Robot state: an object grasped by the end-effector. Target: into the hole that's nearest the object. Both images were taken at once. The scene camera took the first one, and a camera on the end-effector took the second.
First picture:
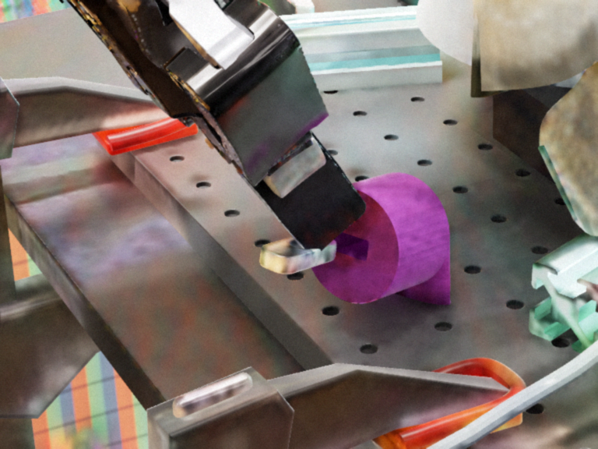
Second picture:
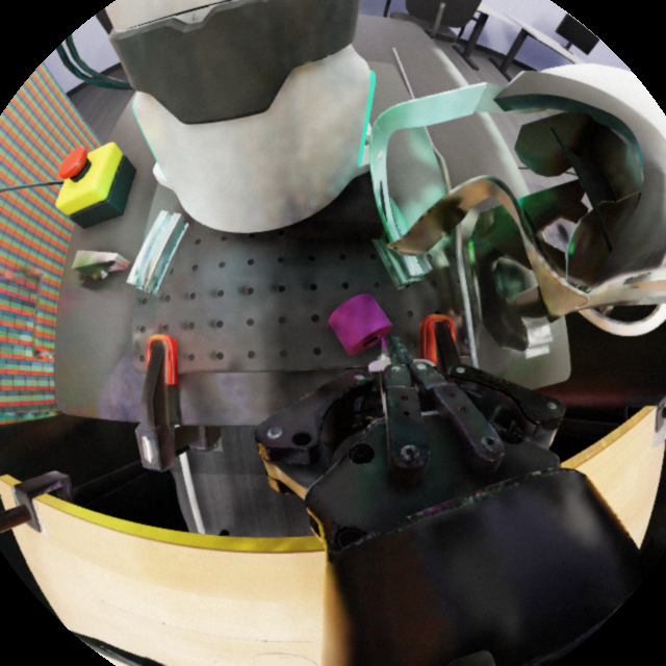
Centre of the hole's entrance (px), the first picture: x=350, y=245
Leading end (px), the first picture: x=325, y=244
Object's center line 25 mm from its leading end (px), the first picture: x=271, y=261
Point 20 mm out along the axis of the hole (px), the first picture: x=309, y=259
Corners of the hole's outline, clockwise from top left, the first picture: x=334, y=229, x=369, y=241, x=366, y=261, x=332, y=250
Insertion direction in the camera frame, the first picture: [0.61, -0.18, 0.77]
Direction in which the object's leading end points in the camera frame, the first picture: [0.62, -0.18, 0.76]
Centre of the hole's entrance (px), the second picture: x=371, y=340
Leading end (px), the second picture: x=380, y=354
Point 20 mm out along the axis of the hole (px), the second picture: x=387, y=365
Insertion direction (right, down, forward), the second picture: [-0.50, -0.81, 0.32]
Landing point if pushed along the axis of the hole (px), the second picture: x=370, y=340
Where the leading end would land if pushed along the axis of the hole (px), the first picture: x=349, y=237

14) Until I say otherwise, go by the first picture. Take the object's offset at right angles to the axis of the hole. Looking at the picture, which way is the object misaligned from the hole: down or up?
Up

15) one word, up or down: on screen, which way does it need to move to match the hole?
down

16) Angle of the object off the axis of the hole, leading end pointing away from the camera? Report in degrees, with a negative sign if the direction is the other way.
0

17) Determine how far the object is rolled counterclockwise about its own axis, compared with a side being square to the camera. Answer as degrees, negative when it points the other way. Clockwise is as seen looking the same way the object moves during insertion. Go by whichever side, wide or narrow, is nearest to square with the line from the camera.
-31

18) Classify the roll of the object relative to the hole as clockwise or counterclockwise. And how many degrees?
Clockwise, 2 degrees

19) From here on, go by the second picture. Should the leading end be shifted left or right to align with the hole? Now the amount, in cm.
0.0 cm
